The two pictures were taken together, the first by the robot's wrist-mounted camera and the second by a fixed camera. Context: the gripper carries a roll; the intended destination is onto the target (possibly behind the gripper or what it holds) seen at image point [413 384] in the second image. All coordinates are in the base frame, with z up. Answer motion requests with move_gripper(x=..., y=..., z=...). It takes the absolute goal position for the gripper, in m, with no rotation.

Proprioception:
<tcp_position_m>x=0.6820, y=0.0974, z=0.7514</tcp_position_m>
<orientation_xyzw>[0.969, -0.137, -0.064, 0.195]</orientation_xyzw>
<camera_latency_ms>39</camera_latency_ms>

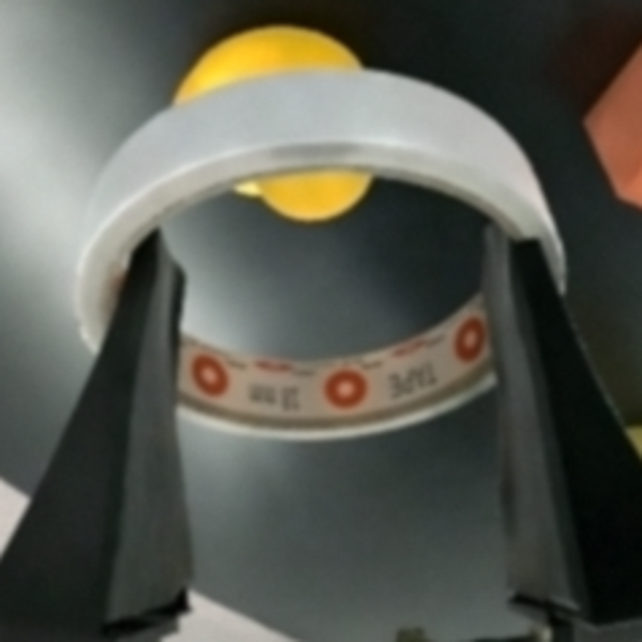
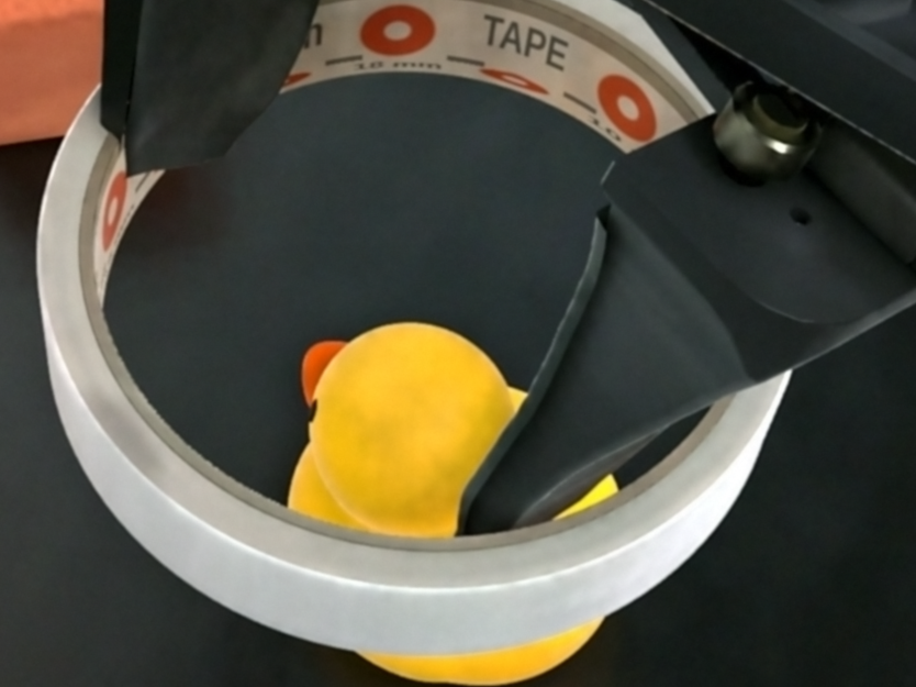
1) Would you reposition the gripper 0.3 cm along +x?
move_gripper(x=0.6850, y=0.0974, z=0.7514)
